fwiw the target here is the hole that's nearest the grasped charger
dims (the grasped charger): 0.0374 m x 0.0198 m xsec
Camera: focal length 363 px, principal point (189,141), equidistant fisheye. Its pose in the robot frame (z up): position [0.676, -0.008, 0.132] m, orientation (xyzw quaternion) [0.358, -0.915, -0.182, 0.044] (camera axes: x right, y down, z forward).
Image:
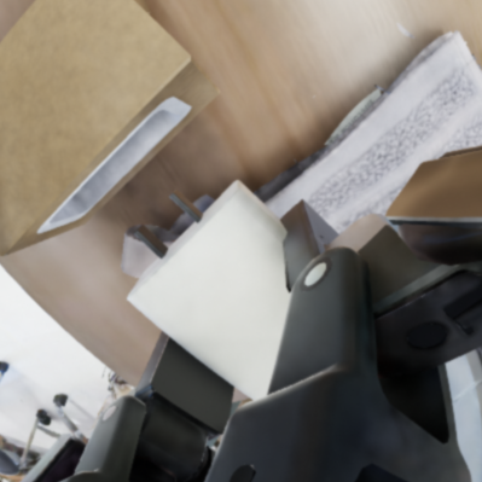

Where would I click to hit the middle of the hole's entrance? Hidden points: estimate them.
(115,169)
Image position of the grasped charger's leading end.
(155,211)
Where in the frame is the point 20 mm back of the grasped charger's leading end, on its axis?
(215,267)
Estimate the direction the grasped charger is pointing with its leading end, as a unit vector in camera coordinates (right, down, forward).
[-0.72, -0.69, 0.07]
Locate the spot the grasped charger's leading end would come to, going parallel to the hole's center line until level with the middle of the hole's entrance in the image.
(118,168)
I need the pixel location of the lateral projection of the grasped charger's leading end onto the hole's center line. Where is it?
(152,212)
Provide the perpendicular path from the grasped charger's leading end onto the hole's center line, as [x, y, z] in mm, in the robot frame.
[0.7, -0.2, 1.6]
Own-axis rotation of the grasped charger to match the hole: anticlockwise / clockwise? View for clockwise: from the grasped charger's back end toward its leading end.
anticlockwise
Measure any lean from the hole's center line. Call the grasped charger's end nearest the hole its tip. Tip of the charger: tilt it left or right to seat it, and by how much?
Right by 5°
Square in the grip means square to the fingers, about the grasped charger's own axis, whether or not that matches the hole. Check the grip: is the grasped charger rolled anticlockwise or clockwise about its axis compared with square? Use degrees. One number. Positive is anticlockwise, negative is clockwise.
-9
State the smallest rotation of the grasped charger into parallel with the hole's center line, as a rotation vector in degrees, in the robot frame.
[-1, 6, -2]
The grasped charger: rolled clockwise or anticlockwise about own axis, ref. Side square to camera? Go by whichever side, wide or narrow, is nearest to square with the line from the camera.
anticlockwise
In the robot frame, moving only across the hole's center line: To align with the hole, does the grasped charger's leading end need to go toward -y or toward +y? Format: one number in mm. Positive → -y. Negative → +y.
0.2
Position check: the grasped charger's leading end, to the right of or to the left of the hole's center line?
right
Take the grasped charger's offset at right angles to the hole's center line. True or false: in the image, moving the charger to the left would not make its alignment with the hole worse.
True
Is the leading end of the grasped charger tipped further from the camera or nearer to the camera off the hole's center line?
nearer
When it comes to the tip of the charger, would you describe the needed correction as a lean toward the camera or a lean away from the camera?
Away
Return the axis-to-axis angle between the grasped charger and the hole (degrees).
6
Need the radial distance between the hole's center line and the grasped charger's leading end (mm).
1.8
